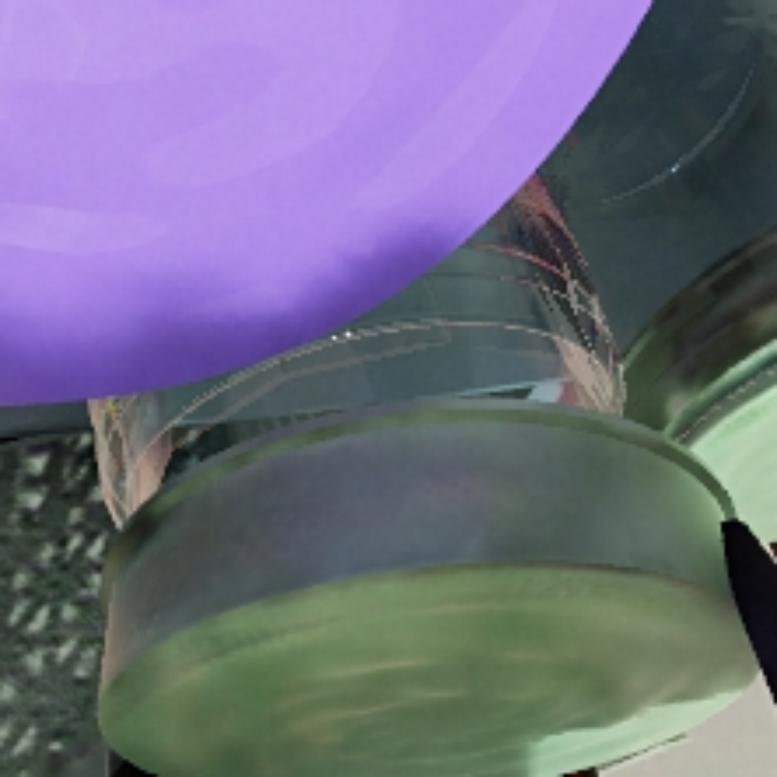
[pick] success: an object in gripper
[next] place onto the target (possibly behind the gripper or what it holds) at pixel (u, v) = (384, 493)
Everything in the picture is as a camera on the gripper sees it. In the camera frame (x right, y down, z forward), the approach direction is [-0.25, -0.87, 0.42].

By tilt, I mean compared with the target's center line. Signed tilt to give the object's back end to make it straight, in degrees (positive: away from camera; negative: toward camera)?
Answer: +11°
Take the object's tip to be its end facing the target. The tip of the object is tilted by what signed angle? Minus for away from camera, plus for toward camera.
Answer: -11°
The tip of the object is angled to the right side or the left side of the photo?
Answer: It is angled to the right side.
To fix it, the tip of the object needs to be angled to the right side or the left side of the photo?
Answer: It needs to be angled to the left side.
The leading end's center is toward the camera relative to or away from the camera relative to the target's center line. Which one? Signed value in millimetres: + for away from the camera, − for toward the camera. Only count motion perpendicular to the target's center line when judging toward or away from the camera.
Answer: -1
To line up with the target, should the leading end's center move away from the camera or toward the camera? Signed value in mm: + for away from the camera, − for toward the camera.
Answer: 1
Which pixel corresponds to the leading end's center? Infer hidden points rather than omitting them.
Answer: (425,608)
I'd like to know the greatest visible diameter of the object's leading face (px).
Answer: 636 px
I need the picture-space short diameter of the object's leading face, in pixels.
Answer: 307 px
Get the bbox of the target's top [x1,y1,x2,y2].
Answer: [112, 321, 625, 590]
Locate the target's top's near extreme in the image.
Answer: (340,338)
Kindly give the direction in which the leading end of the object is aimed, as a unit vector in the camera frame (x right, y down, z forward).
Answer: [-0.10, -0.80, 0.59]
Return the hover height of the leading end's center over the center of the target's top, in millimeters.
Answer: 22 mm
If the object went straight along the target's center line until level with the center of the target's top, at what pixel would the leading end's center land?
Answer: (393,490)
